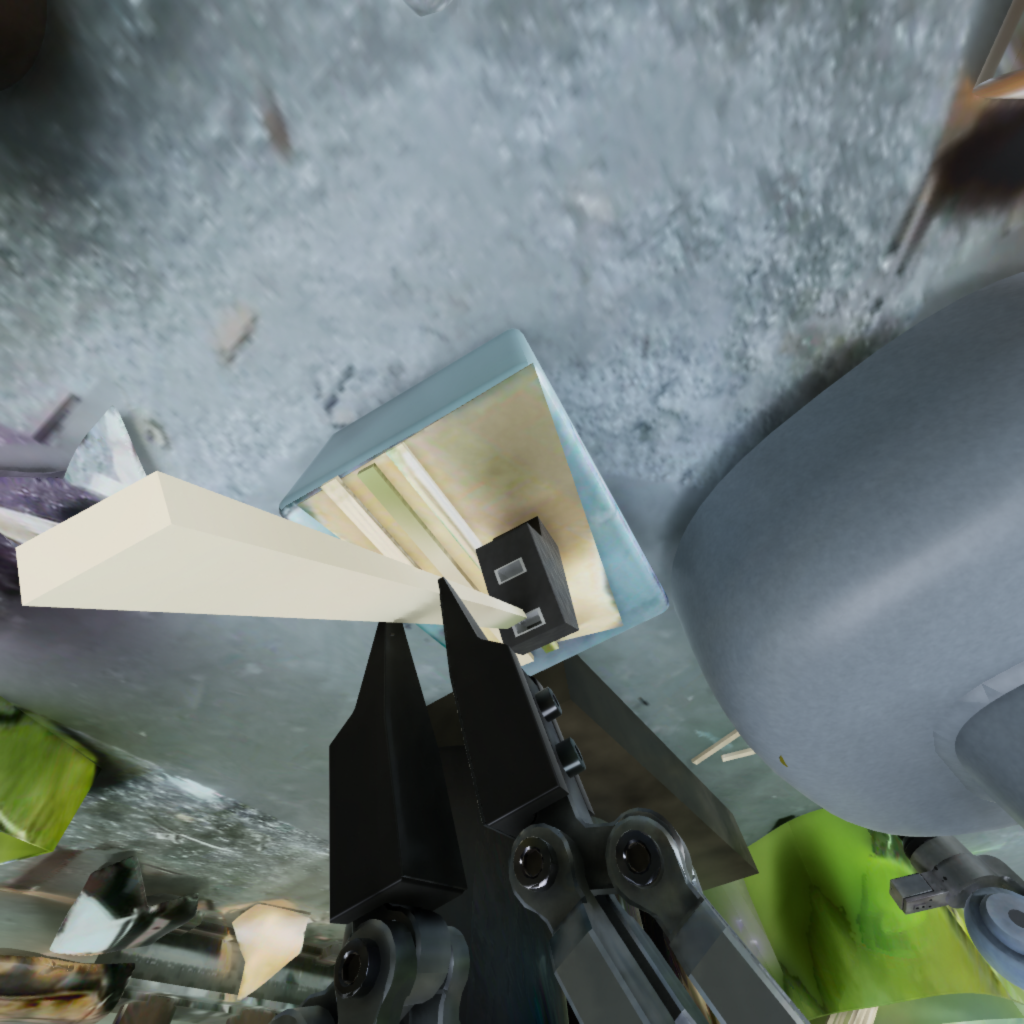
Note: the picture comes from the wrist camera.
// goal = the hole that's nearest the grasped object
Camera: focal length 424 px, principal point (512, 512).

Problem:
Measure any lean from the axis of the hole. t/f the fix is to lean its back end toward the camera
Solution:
false
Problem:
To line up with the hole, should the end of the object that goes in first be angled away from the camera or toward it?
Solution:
toward
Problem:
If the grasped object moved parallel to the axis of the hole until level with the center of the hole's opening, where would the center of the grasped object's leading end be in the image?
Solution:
(517, 620)
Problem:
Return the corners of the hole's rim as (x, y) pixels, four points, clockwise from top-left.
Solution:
(513, 621), (537, 609), (542, 623), (517, 634)
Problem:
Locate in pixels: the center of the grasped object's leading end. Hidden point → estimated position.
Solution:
(514, 619)
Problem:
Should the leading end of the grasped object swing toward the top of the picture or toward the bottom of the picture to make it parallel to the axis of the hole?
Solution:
Down
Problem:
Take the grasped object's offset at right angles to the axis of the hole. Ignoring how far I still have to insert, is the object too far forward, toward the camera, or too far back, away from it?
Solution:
It's too far back.
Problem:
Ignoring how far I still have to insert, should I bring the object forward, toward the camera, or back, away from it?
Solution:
I should bring it forward.
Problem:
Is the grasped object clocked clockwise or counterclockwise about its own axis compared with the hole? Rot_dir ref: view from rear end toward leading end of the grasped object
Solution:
Counterclockwise
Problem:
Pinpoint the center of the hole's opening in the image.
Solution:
(527, 622)
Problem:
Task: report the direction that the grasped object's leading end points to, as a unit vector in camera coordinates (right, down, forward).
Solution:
[0.16, 0.27, 0.95]
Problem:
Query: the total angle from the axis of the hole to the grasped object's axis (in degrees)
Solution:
17
